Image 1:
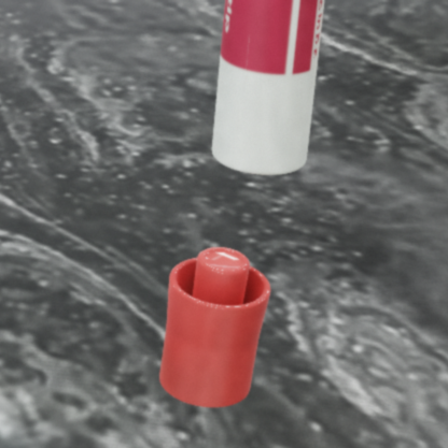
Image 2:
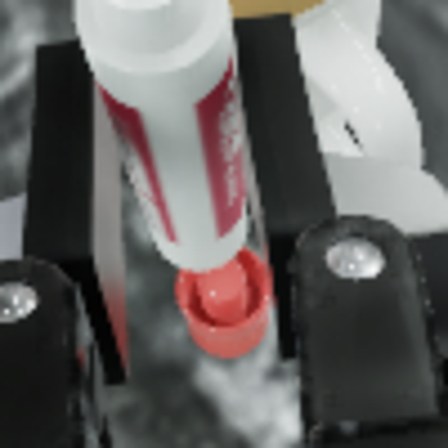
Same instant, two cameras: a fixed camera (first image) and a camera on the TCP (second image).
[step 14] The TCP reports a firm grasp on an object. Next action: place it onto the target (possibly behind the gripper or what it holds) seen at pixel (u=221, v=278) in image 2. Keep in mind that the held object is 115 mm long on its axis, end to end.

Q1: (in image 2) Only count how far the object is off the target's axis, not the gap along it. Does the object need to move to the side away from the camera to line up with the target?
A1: No

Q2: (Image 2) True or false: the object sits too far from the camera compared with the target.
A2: True

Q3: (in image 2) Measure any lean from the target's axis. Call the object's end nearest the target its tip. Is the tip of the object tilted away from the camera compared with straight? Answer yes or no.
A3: yes

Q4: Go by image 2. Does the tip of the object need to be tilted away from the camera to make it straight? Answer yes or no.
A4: no

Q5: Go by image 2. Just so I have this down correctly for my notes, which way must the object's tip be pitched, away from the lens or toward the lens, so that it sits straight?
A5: Toward

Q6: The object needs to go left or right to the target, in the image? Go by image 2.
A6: Right
